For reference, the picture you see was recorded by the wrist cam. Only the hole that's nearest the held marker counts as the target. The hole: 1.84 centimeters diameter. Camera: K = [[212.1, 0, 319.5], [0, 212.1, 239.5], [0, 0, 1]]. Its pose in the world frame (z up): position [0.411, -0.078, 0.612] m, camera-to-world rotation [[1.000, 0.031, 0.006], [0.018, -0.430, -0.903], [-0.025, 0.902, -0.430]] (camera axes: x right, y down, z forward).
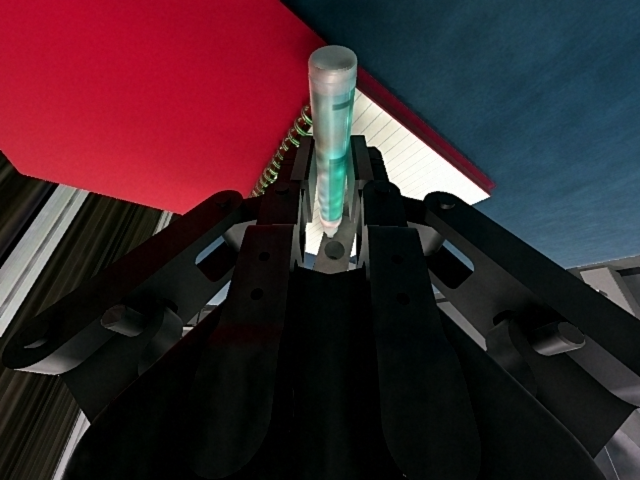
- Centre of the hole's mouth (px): (334, 250)
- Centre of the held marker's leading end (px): (330, 238)
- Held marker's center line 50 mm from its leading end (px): (330, 205)
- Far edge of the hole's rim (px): (336, 241)
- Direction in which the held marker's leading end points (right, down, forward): [0.04, 0.44, 0.90]
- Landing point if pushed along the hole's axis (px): (329, 241)
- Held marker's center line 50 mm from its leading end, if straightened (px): (336, 206)

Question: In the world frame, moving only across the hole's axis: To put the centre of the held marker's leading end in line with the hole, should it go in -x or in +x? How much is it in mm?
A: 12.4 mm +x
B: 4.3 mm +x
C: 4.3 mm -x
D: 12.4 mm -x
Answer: B

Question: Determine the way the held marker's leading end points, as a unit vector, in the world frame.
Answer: [0.06, -1.00, 0.01]

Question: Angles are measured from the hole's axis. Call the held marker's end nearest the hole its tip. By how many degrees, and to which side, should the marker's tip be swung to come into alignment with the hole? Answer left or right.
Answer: 4 degrees, left

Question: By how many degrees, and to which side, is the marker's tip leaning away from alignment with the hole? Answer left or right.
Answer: 4 degrees, right

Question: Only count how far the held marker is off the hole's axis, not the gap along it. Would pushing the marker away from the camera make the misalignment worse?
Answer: Yes

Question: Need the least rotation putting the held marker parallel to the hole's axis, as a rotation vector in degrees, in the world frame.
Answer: [1, 0, -4]

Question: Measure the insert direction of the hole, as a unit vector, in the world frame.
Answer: [-0.02, -1.00, 0.00]
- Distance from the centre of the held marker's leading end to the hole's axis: 9.6 mm
